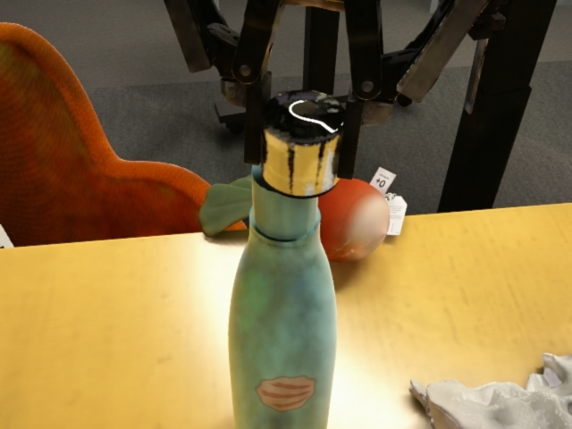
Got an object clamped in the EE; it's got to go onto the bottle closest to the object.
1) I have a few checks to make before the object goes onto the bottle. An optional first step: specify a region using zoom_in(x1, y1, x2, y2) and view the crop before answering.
zoom_in(250, 30, 440, 220)
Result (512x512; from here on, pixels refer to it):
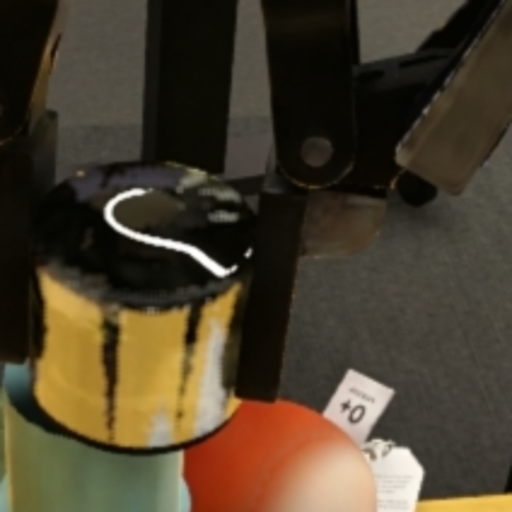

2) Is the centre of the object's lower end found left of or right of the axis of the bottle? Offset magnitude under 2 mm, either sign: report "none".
Right

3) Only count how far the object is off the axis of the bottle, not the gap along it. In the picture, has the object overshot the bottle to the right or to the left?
It has overshot to the right.

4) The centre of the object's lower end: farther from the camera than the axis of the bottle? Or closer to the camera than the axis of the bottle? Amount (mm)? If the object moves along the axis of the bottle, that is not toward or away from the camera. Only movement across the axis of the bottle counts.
Closer, 4 mm

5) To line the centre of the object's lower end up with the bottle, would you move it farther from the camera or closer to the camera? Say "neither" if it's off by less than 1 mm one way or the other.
Farther

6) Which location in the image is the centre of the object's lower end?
[137, 382]

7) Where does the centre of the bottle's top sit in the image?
[94, 377]

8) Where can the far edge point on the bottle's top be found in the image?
[97, 317]

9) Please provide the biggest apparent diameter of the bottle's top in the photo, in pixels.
184 px

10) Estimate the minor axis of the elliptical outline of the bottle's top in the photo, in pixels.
123 px

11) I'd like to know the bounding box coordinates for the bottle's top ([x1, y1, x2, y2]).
[3, 317, 187, 440]

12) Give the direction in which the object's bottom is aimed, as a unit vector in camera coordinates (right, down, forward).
[-0.02, 0.70, 0.71]

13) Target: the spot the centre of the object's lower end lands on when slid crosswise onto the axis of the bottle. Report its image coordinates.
[95, 365]

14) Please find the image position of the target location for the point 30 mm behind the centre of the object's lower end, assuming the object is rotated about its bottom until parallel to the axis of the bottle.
[143, 242]

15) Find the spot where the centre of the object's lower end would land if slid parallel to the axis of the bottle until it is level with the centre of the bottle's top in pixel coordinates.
[136, 394]
